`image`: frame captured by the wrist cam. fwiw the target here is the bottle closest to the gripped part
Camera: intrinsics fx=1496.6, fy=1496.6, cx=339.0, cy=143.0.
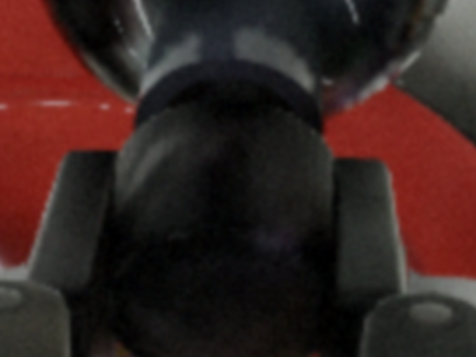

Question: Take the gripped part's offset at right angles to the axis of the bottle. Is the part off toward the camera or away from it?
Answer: away
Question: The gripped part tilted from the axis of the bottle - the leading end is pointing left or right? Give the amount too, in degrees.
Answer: 1° left
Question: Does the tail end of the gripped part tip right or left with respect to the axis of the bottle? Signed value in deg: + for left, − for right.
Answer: -1
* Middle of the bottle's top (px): (229, 131)
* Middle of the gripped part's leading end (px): (227, 182)
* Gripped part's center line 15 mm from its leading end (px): (223, 274)
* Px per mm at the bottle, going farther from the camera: 6.3
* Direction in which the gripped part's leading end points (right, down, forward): [-0.03, -0.66, 0.75]
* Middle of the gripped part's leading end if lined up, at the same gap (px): (228, 143)
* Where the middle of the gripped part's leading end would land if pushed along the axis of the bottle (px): (228, 170)
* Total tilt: 2°
